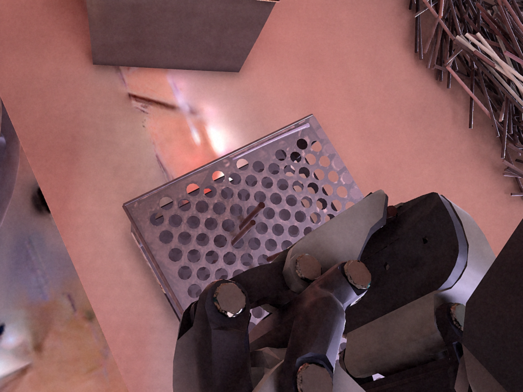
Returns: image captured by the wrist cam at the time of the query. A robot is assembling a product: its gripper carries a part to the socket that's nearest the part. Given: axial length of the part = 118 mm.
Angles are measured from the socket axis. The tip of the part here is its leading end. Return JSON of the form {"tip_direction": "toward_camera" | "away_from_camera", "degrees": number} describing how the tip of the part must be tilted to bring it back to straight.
{"tip_direction": "away_from_camera", "degrees": 2}
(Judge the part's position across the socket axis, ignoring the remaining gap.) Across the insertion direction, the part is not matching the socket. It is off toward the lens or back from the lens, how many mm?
Toward the lens, 3.0 mm.
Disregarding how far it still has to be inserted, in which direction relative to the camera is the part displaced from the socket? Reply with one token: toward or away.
toward
